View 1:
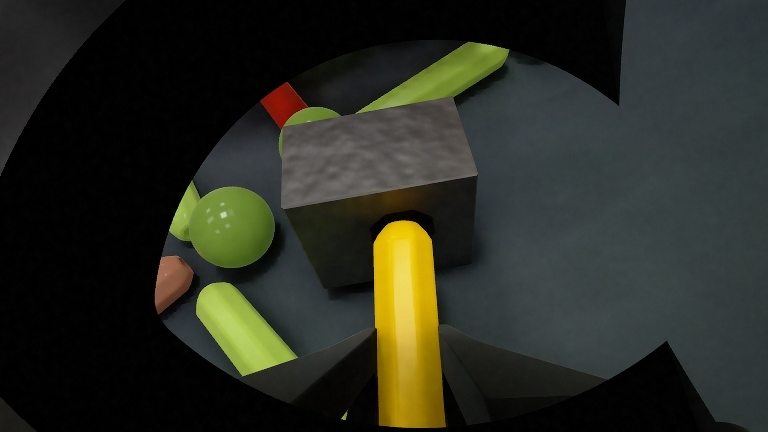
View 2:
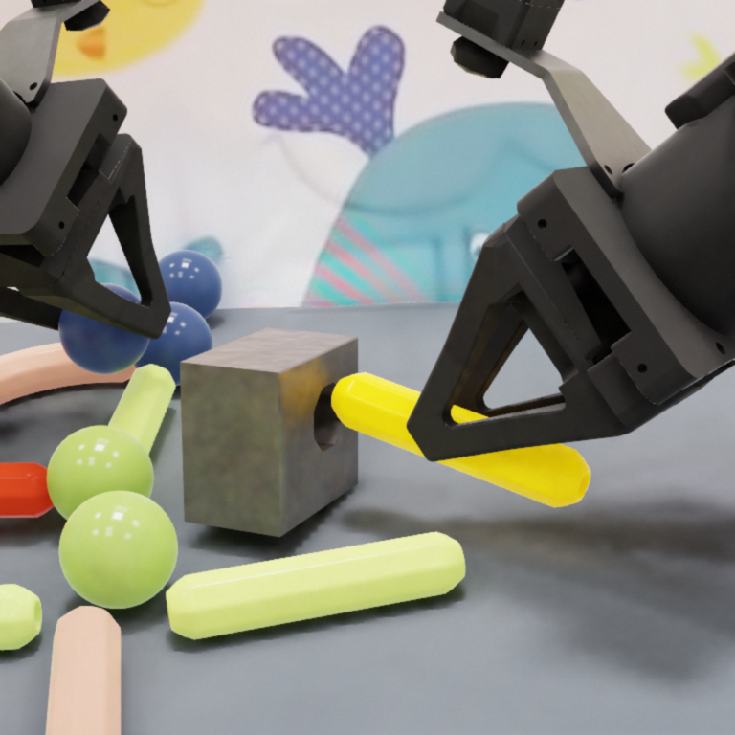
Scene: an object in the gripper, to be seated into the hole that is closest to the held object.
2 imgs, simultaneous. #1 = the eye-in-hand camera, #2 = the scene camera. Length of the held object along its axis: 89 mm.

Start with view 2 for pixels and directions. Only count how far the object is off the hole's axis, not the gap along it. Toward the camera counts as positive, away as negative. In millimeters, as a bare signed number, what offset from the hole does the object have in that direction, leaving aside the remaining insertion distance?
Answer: 2.4

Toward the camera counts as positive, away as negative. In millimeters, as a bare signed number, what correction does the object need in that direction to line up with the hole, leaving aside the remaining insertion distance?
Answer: -2.4

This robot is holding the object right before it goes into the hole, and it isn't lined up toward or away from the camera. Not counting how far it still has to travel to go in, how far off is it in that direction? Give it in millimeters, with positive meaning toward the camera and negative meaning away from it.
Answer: +2.4 mm

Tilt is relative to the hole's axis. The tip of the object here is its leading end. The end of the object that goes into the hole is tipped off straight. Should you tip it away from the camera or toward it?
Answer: toward

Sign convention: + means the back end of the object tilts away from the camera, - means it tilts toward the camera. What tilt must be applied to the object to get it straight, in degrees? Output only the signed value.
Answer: +3

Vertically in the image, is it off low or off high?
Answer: High

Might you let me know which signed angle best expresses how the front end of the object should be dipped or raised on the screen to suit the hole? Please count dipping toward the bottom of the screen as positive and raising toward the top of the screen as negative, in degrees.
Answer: +13°
